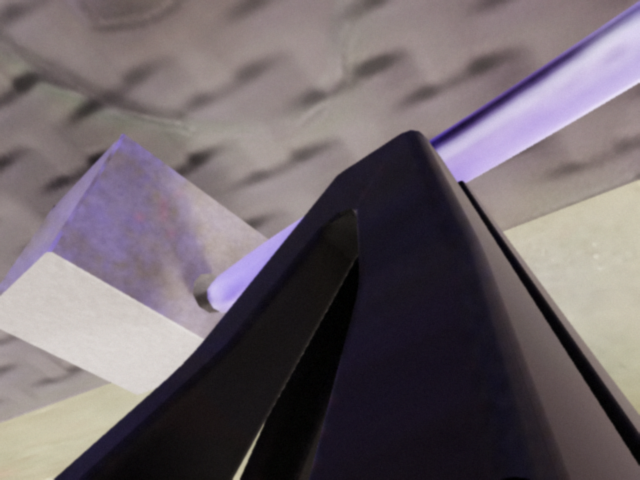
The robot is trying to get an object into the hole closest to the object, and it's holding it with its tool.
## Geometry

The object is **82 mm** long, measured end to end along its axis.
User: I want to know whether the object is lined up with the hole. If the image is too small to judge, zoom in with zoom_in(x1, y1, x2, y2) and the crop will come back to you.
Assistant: zoom_in(160, 250, 270, 360)
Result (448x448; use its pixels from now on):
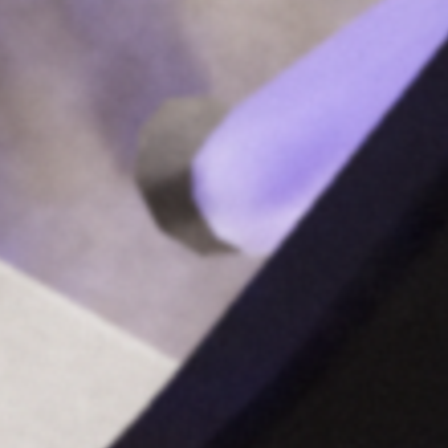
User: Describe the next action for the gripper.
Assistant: Swing the object's back end 3° down in the image and 3° toward the camera, pivoting on its leading end. Move the object 1 mm up in the image and 2 mm away from the camera. Then guide it straight in.
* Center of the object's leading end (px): (238, 198)
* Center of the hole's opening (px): (211, 176)
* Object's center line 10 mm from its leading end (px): (379, 111)
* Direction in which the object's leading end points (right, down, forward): [-0.70, 0.42, 0.58]
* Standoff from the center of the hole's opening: 3 mm
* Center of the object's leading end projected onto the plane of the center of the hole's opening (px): (194, 221)
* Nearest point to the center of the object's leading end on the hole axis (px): (254, 153)
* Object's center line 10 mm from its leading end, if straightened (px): (377, 125)
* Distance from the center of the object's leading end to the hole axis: 2 mm
